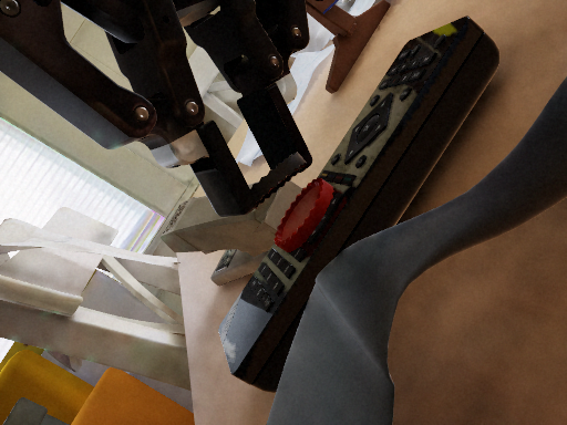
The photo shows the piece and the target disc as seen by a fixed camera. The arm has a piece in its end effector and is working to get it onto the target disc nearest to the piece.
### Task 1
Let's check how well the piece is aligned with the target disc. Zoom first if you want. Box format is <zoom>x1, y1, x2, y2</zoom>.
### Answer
<zoom>230, 140, 370, 280</zoom>
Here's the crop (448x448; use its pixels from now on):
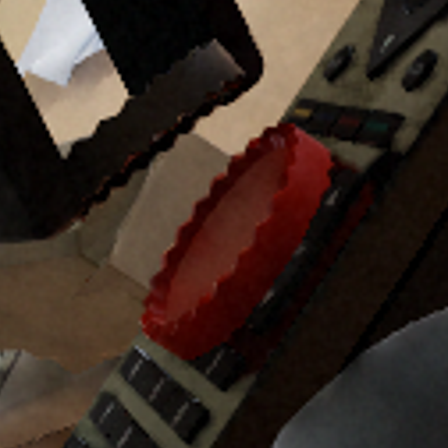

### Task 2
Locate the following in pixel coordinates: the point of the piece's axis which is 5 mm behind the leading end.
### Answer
(123, 130)

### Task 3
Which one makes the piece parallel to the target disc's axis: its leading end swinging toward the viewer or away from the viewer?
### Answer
away

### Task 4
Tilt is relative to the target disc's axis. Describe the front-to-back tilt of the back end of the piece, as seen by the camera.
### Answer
Leaning away from the camera

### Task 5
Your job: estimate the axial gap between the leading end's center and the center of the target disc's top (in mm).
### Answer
11.5

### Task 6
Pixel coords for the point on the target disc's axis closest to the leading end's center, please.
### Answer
(141, 178)

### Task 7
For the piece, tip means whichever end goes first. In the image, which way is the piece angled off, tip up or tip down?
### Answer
Tip down

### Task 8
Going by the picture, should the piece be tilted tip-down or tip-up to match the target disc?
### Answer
tip-up

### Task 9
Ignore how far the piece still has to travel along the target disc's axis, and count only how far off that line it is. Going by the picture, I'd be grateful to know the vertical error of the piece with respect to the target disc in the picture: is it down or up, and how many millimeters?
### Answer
Up, 2.4 mm

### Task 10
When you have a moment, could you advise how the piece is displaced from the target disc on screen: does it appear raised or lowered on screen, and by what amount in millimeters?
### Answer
Raised, 2.4 mm

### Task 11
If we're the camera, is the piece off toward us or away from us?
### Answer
away from us

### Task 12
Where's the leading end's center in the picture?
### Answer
(148, 160)

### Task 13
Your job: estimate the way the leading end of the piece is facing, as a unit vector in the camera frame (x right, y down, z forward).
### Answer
[0.63, 0.77, -0.02]

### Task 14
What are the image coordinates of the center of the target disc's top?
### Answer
(214, 227)
